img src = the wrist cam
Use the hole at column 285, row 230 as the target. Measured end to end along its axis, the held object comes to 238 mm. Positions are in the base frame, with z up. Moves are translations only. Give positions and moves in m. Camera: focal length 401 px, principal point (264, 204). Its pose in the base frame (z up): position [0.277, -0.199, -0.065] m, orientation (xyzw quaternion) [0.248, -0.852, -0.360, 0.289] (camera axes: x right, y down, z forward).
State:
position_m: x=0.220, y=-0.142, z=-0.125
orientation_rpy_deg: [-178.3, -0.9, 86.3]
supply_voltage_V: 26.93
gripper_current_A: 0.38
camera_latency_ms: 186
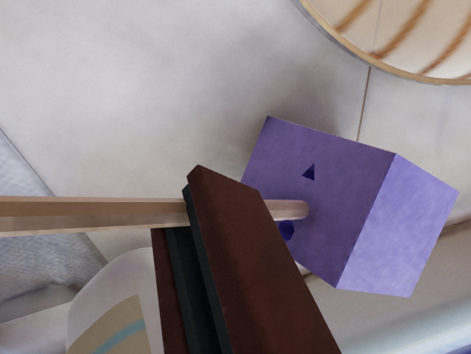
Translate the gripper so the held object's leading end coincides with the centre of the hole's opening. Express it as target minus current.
x=-0.004, y=0.012, z=0.000

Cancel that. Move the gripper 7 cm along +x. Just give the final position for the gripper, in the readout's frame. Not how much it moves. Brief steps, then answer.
Now at x=0.220, y=-0.142, z=-0.125
Move by x=0.070, y=0.000, z=0.000
x: 0.220 + 0.070 = 0.290
y: -0.142 + 0.000 = -0.142
z: -0.125 + 0.000 = -0.125
So: x=0.290, y=-0.142, z=-0.125
